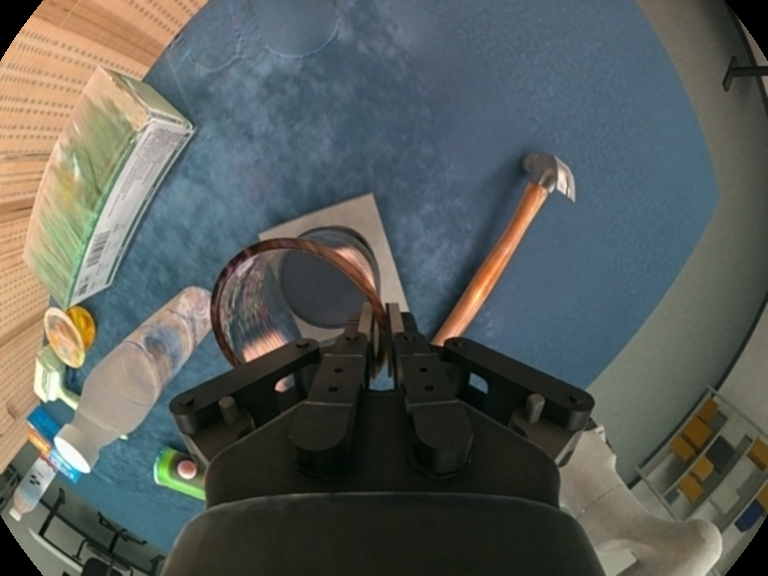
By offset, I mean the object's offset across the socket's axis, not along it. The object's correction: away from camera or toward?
Away from the camera.

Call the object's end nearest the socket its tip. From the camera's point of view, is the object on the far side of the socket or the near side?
The near side

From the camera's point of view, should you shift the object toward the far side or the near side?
The far side

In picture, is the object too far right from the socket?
No

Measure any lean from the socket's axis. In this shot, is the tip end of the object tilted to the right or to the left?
It's tilted to the right.

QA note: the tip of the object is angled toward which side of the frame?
Right
